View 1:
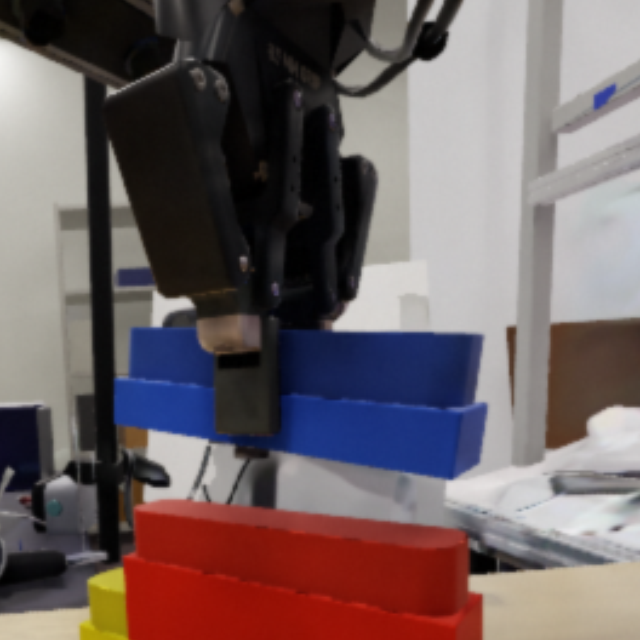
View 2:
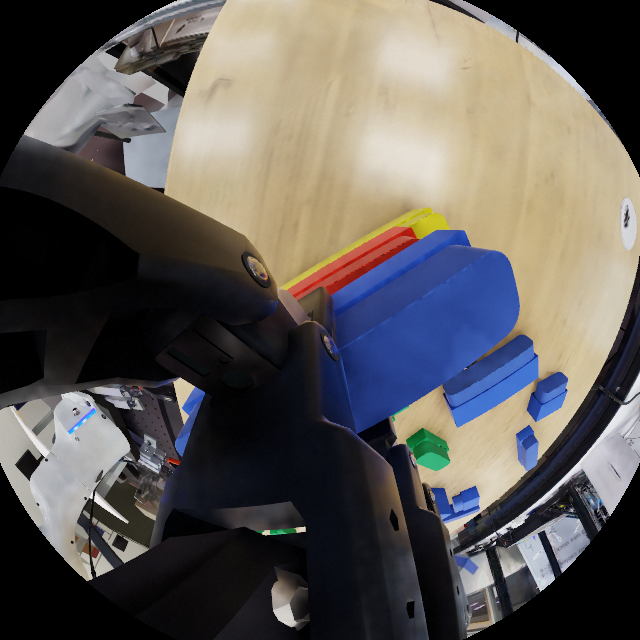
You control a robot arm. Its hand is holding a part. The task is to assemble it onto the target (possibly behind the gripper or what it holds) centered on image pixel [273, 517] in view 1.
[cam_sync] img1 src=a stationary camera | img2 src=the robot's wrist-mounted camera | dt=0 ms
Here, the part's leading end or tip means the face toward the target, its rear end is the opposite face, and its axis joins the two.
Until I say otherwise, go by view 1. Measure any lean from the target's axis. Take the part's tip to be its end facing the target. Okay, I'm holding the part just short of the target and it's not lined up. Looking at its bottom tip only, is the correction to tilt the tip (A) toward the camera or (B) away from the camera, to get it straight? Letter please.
A
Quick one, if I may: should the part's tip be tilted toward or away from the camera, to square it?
Toward
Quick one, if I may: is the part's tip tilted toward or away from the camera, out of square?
Away
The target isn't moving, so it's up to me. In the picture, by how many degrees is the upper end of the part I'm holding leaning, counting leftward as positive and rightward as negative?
-6°
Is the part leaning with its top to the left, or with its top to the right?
Top to the right
